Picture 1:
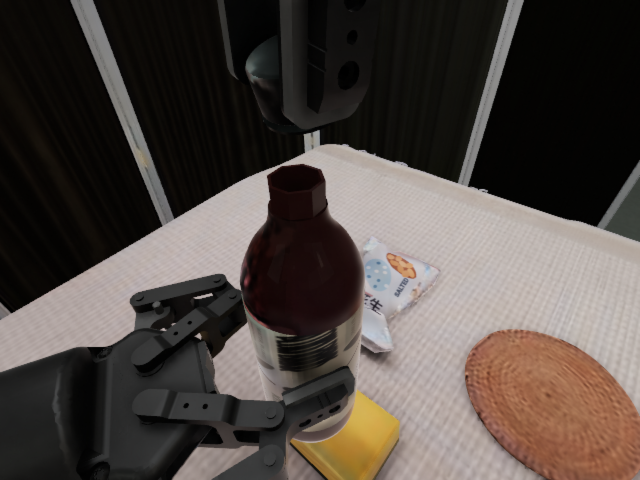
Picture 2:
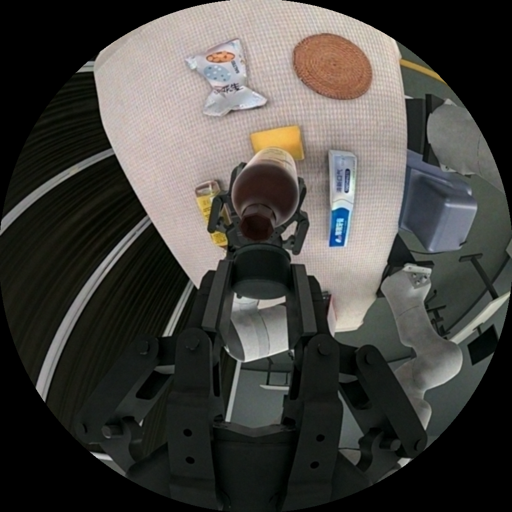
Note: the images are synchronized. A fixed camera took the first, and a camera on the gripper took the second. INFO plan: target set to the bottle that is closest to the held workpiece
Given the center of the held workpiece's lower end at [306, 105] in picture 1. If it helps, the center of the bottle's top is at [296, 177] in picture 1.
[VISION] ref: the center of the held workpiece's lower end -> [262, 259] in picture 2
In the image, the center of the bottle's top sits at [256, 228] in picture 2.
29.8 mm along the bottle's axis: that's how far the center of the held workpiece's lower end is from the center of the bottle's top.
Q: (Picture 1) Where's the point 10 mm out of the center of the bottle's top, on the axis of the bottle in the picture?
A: [294, 154]
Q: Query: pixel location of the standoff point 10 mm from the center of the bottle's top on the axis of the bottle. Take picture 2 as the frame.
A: [253, 237]
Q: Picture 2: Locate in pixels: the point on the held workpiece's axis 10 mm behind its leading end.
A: [261, 276]
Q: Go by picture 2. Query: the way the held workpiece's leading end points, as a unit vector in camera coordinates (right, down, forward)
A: [0.07, -0.86, 0.51]
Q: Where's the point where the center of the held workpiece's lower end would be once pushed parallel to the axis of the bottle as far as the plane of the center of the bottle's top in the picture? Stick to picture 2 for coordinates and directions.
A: [267, 227]
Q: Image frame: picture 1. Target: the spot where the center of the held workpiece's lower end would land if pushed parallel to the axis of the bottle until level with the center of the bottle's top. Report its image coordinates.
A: [309, 184]
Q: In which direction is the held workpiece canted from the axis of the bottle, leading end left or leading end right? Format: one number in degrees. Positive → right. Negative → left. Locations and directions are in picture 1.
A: 11.5
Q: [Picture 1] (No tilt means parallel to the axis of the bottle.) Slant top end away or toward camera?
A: away
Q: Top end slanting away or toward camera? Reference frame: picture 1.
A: toward
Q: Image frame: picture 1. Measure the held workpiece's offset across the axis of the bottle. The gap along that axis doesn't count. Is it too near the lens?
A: Yes
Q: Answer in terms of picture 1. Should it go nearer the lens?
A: No
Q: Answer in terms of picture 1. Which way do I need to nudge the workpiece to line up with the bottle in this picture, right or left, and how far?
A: Left, 5.3 mm
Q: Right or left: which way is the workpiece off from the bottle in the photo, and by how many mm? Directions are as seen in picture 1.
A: Right, 5.3 mm
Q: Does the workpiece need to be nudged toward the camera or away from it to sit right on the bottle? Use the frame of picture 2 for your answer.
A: Away from it
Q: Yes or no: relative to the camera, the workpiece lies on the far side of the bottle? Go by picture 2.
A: No
